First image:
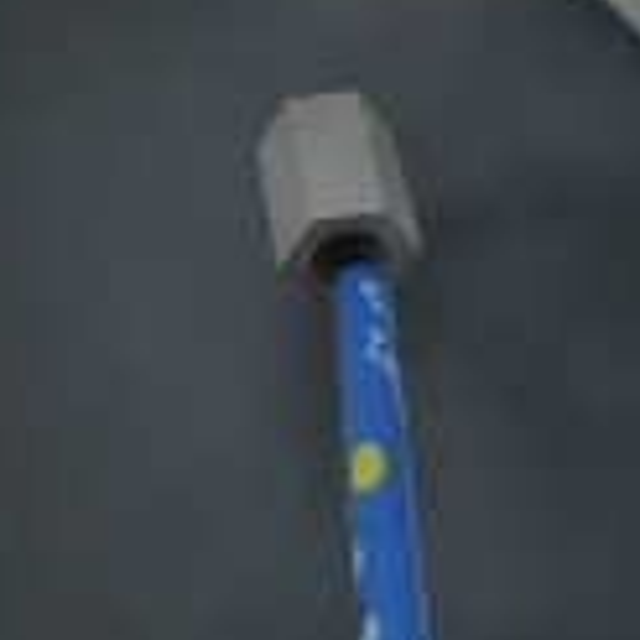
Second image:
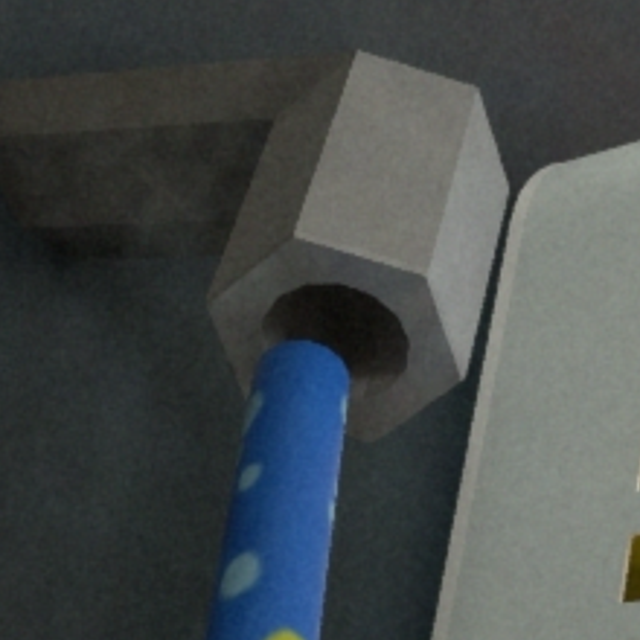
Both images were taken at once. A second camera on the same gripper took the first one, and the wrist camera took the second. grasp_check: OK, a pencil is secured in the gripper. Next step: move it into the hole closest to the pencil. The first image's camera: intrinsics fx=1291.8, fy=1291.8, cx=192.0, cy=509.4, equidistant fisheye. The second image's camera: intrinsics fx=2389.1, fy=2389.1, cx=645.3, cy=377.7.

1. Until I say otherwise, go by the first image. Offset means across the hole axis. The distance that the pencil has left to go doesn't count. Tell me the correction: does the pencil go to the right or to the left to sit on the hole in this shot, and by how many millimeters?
To the left, 1 millimeter
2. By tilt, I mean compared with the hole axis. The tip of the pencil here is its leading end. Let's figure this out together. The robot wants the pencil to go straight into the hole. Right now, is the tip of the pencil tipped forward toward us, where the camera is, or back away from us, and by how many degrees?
Back away from us, 9 degrees.
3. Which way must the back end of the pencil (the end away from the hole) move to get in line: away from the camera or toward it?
Away from the camera
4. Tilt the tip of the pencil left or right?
Left
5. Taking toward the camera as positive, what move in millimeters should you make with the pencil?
2 mm
